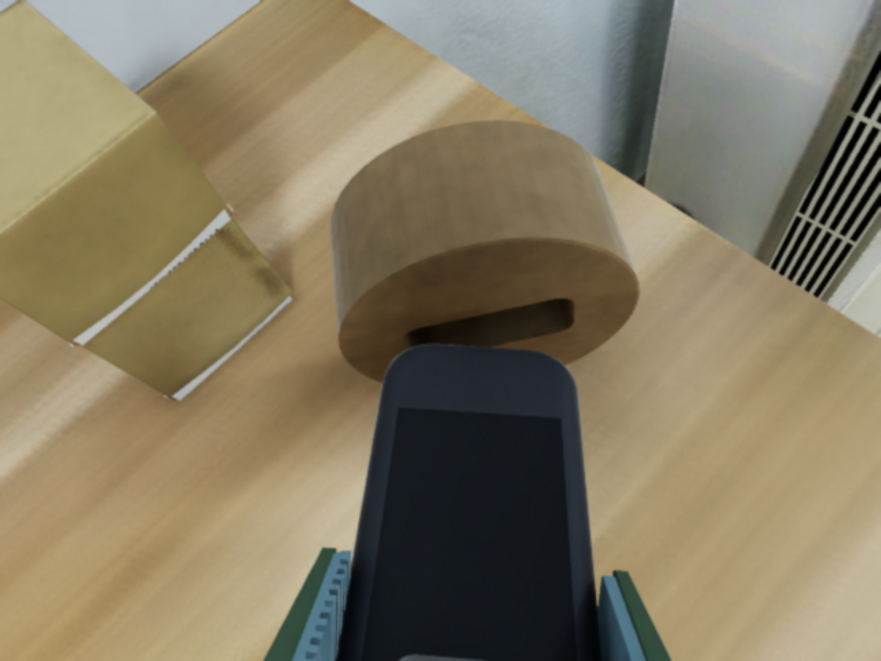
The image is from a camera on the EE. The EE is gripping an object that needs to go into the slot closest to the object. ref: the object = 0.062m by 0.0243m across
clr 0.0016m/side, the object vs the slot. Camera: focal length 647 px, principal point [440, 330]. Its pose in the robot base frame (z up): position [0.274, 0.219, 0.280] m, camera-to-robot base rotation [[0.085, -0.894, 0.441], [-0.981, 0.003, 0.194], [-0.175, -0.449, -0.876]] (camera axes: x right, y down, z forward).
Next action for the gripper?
Tilt the object's rear end 9.9° right and 16.8° away from the camera, pivoting on its leading end. Twist it 11.4° counterclockwise, as seen from its rear end. Shift the object 5.6 mm right and 19.4 mm away from the camera. Then guide it straight in.

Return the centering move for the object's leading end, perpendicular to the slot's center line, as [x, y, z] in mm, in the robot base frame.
[1.2, -4.9, -19.5]

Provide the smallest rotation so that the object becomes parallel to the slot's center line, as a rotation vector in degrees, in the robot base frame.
[4, -16, 10]

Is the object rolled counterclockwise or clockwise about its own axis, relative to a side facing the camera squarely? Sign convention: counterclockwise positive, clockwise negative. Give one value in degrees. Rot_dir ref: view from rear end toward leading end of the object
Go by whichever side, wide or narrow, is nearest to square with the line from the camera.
-1.7

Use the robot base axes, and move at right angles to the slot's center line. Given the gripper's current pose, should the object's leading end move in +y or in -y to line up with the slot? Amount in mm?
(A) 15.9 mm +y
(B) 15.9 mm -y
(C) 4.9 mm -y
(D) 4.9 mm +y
C

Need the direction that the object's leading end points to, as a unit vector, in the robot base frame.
[0.96, 0.06, -0.29]

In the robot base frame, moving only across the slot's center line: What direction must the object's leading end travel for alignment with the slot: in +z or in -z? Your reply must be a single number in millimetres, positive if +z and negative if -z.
-19.5
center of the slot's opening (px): [489, 330]
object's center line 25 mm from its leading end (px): [477, 422]
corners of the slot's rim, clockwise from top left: [398, 332], [574, 294], [574, 329], [414, 362]
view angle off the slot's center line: 62.5°
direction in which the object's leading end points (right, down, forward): [0.07, -0.72, 0.69]
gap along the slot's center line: 21.3 mm
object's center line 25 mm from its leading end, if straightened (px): [493, 431]
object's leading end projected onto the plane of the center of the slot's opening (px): [469, 309]
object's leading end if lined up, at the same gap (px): [500, 381]
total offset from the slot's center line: 20.2 mm
